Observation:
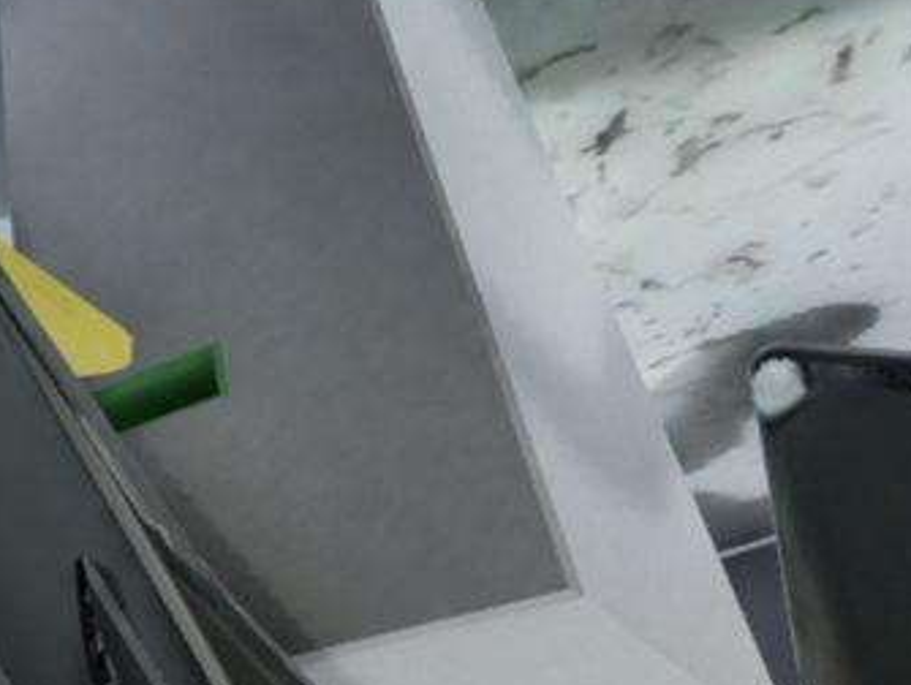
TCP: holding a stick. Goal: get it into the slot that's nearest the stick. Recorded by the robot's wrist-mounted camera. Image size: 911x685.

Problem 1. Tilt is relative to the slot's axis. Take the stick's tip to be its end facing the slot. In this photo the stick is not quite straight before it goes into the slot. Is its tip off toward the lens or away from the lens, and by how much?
Away from the lens, 12°

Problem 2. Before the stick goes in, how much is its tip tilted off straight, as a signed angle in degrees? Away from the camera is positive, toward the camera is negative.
+12°

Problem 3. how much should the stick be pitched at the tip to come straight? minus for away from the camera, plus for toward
+12°

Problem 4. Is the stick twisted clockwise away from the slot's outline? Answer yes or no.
Yes
